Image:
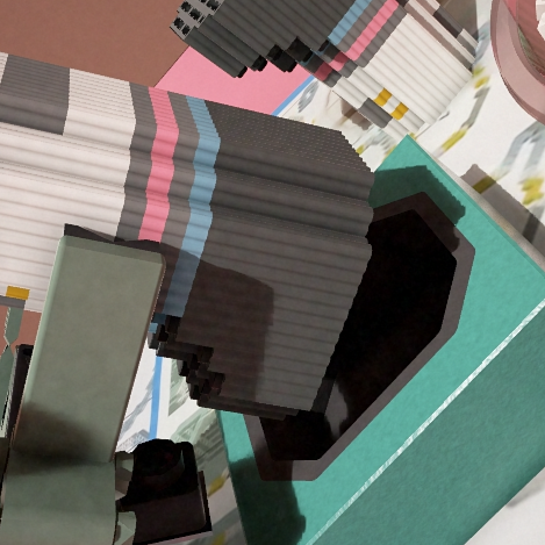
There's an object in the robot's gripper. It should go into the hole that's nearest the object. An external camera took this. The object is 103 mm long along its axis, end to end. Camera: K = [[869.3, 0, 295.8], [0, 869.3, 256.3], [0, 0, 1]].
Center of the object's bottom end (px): (311, 275)
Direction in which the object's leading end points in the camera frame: [0.93, 0.18, 0.33]
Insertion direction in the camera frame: [0.74, 0.50, 0.46]
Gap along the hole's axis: 2.2 cm
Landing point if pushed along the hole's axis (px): (364, 311)
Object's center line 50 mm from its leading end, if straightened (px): (170, 181)

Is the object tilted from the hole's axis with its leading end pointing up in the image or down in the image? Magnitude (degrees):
Up, 21°

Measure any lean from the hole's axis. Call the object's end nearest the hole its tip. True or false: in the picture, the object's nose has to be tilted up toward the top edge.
False

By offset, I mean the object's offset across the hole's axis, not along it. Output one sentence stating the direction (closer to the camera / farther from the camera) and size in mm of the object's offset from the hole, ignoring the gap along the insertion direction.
The object is 3 mm closer to the camera.

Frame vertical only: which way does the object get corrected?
Toward the bottom

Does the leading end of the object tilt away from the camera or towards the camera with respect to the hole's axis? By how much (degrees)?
Towards, 7°

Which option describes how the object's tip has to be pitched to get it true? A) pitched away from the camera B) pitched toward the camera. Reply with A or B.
A
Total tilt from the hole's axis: 23°
